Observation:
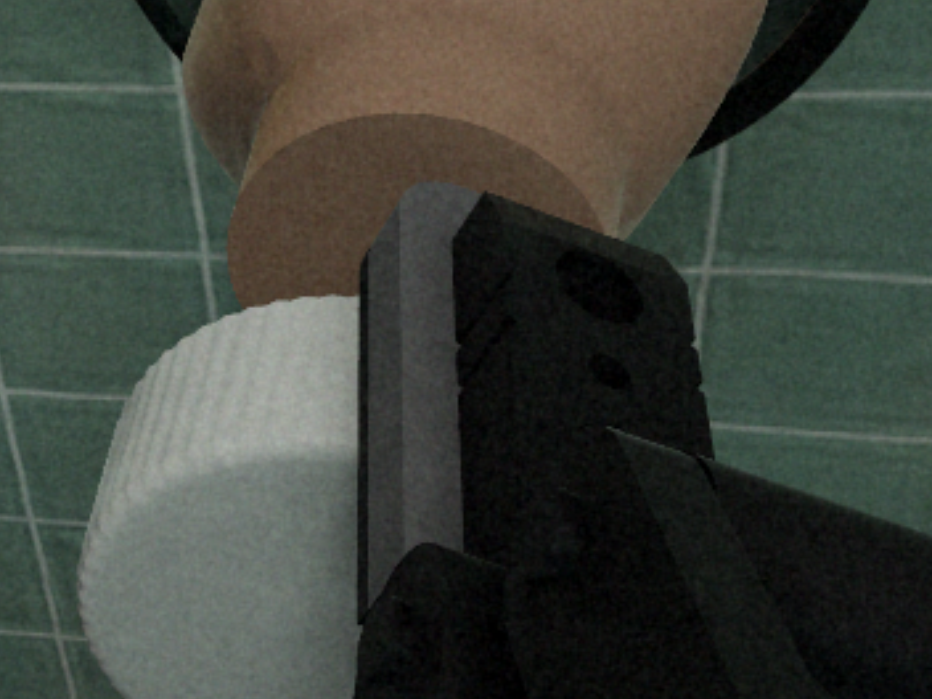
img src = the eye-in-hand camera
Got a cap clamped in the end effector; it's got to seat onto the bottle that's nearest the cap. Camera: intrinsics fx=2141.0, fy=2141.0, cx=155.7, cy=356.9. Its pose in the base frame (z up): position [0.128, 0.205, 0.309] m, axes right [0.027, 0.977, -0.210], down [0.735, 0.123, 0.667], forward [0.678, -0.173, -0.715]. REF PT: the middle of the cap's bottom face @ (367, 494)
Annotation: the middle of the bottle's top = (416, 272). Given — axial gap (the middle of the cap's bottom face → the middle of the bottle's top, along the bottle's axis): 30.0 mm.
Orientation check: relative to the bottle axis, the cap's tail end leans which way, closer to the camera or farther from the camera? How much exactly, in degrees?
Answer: 1.3° closer
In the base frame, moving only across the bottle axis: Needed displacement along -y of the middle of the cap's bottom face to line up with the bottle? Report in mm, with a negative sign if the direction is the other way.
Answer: -0.2
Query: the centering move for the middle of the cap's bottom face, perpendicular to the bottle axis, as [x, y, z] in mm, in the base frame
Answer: [2.1, 0.2, 0.0]
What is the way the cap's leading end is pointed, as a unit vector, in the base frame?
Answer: [0.02, -0.01, -1.00]
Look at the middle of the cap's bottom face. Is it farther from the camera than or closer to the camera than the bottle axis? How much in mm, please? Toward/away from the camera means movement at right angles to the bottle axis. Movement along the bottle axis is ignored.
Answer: 2.1 mm closer
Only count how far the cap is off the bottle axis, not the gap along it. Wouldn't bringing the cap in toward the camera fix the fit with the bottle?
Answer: No
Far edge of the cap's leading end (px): (335, 660)
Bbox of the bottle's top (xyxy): [225, 112, 615, 413]
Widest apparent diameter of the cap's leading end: 525 px
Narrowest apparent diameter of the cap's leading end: 367 px
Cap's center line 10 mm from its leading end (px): (350, 586)
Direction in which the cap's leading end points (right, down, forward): [0.20, -0.65, 0.73]
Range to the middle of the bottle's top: 19.3 cm
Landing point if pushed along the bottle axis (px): (414, 253)
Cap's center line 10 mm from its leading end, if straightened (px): (349, 588)
